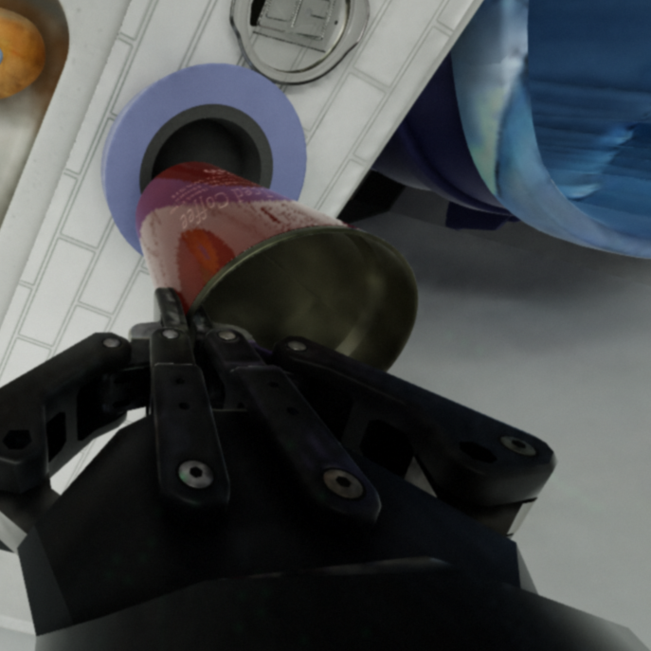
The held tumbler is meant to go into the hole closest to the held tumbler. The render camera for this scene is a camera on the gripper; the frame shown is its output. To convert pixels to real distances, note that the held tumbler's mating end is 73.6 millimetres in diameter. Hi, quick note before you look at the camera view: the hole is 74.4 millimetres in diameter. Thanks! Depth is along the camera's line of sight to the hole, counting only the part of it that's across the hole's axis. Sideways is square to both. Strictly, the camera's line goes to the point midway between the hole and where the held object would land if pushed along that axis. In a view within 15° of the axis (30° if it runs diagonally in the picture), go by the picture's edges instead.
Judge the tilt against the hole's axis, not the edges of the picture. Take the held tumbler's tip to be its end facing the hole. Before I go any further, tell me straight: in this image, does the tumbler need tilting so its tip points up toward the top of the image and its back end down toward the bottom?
No
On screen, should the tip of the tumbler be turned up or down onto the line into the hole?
down
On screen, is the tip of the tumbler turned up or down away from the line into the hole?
up
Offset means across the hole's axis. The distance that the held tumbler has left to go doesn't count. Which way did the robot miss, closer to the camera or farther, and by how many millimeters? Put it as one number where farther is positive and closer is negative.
-2.5 mm
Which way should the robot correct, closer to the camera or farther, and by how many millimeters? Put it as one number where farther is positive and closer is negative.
+2.5 mm
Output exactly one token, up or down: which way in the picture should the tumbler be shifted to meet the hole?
up
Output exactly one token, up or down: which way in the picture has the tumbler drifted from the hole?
down
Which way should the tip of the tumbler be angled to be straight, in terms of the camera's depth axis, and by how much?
Away from the camera, 6°
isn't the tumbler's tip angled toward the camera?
yes
